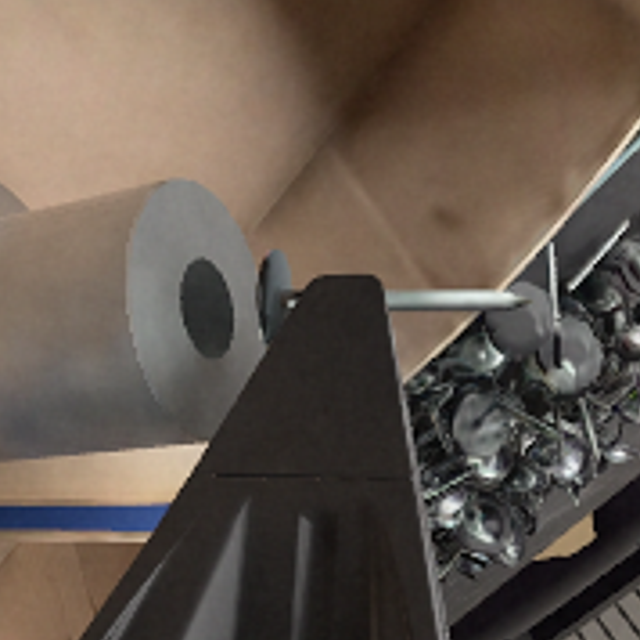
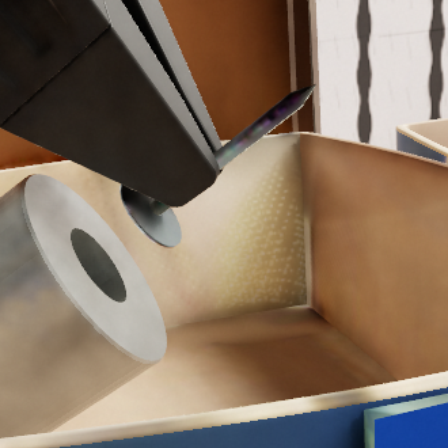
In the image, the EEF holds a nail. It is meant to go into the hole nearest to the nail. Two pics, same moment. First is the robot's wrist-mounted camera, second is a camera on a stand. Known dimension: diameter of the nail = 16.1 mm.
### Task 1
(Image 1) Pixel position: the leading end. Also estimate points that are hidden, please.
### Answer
(267, 300)

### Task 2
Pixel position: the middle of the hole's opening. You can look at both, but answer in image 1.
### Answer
(208, 309)

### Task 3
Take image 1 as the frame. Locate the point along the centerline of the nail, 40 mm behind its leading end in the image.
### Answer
(530, 301)

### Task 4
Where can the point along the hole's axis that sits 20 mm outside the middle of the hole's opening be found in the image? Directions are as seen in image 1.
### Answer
(319, 291)

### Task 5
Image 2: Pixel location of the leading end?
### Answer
(145, 216)

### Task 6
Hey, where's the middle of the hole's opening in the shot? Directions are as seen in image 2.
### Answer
(98, 264)

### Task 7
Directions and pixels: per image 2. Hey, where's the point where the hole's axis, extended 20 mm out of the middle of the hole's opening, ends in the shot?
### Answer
(181, 205)

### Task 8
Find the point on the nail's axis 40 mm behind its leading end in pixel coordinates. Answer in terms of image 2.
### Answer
(312, 84)

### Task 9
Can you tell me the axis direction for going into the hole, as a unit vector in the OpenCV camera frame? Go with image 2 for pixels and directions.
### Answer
[-0.77, 0.55, 0.33]

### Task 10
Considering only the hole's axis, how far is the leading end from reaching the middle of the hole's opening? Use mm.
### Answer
13 mm

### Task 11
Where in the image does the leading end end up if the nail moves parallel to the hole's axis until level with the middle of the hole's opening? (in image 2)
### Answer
(95, 252)

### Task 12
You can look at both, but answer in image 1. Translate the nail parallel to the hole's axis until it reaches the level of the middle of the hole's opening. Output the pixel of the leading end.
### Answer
(198, 311)

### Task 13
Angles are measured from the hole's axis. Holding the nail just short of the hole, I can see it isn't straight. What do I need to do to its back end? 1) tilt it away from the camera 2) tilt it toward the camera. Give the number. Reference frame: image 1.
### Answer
2

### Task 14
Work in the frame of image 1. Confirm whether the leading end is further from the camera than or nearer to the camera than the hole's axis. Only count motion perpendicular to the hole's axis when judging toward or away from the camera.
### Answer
nearer

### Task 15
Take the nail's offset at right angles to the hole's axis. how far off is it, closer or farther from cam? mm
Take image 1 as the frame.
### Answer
closer, 4 mm

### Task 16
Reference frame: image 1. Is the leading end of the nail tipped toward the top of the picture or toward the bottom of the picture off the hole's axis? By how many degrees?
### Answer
up, 9 deg

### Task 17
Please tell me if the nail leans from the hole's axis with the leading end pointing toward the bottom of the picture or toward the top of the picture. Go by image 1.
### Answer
up

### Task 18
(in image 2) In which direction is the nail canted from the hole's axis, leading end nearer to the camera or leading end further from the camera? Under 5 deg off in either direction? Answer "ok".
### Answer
further

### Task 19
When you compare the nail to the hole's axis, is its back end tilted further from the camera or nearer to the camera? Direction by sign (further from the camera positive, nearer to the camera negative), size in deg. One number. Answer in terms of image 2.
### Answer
-12

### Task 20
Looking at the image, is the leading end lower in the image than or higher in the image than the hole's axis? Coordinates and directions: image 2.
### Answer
higher
